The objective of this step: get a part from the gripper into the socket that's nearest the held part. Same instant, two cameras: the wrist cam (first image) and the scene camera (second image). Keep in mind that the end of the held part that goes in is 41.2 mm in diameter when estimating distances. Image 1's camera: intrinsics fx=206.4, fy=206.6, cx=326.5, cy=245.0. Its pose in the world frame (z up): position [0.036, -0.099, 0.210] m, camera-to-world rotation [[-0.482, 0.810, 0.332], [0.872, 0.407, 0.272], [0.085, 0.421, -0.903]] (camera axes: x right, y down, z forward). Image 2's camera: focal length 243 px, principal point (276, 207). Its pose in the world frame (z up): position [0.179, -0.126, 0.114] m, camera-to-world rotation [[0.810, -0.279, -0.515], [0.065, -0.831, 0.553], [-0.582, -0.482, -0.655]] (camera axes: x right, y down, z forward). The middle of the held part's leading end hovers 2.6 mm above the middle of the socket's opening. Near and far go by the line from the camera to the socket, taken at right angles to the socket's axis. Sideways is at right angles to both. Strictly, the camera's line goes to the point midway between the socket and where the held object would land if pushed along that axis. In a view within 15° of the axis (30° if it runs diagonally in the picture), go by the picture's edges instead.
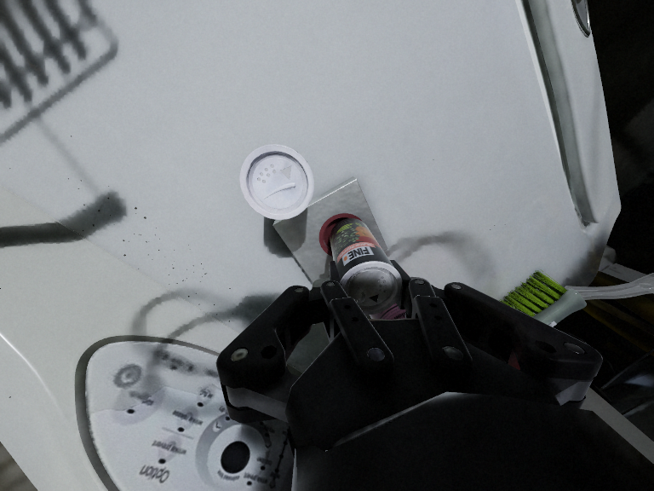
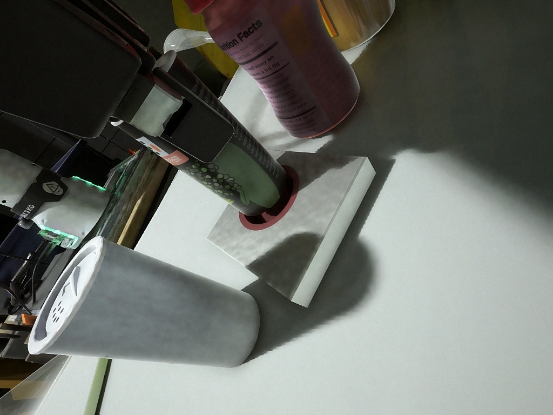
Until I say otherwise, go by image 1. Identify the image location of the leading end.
(349, 237)
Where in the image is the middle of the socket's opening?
(343, 236)
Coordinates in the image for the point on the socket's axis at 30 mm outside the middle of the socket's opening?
(348, 249)
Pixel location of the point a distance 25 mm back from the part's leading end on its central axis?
(354, 248)
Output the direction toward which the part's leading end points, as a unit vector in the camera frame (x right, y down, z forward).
[-0.06, -0.43, 0.90]
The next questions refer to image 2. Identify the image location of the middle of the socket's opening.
(266, 196)
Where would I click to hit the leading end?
(261, 189)
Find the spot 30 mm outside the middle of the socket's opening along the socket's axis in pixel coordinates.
(235, 169)
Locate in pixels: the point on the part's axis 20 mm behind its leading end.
(241, 172)
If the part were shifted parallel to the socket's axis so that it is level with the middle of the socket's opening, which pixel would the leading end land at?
(263, 191)
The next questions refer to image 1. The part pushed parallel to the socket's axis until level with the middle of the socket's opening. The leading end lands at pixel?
(349, 236)
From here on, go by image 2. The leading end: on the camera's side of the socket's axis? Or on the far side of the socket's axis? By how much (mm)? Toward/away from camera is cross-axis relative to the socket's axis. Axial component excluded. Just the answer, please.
Far side, 6.3 mm
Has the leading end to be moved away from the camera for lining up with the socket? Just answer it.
No
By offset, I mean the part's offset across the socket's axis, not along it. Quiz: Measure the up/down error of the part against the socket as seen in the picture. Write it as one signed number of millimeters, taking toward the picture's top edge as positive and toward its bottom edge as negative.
+1.1 mm
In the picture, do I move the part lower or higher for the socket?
Move it lower in the picture.
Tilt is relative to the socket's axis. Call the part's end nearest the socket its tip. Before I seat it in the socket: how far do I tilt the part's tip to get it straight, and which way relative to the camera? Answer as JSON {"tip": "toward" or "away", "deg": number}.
{"tip": "toward", "deg": 1.8}
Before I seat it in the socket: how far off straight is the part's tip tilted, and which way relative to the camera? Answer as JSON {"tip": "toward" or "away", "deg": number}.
{"tip": "away", "deg": 1.8}
